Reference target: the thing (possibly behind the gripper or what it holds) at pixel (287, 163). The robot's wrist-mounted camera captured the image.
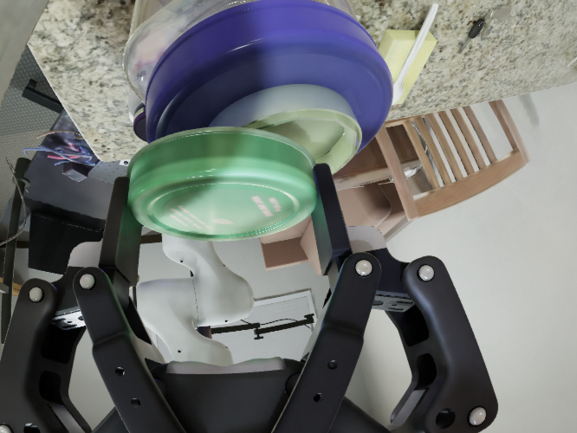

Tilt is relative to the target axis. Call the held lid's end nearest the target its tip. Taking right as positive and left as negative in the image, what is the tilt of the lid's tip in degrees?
6°
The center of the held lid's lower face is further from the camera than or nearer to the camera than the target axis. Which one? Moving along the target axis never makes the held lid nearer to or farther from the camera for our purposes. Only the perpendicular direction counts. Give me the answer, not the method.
nearer
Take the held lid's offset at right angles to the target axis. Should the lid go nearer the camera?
No
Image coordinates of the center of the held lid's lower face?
(222, 181)
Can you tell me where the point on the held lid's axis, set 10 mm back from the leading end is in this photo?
(222, 205)
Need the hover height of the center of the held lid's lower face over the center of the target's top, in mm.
5.8
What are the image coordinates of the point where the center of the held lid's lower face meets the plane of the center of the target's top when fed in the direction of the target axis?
(220, 168)
